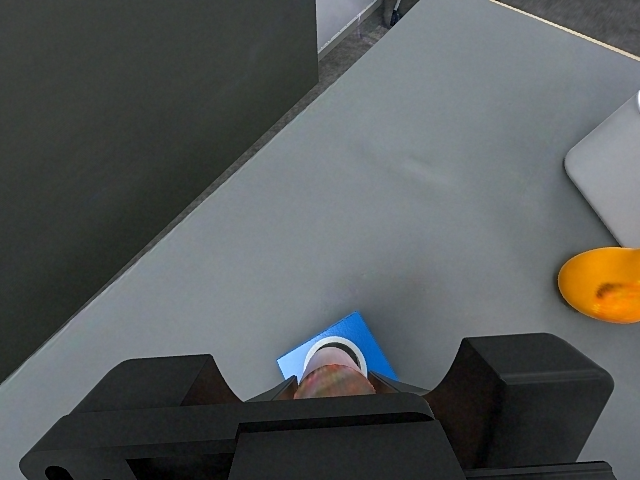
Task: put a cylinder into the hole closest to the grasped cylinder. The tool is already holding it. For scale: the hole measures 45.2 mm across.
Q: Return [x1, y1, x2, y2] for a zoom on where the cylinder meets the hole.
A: [280, 320, 410, 450]
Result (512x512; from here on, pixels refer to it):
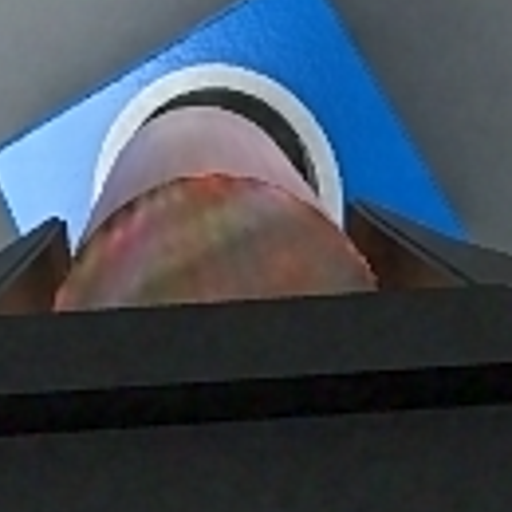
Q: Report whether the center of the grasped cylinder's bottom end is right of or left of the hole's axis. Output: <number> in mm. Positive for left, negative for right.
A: 3.5
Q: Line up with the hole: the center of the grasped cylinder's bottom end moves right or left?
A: right
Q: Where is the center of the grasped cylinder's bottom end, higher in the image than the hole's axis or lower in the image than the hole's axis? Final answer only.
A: lower
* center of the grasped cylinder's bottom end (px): (201, 216)
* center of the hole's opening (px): (217, 198)
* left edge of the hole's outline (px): (114, 198)
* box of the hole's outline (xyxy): [115, 87, 320, 318]
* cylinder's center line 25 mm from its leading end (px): (204, 242)
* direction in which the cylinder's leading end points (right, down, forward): [0.02, 0.33, 0.94]
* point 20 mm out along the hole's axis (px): (220, 218)
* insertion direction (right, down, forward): [0.03, 0.32, 0.95]
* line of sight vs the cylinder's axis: 10 degrees
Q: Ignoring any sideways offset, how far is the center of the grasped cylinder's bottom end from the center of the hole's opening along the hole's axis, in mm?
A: Unclear from nearly end-on: about 0 to 22 mm. A side view would help.
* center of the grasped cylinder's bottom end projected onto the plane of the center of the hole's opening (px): (201, 214)
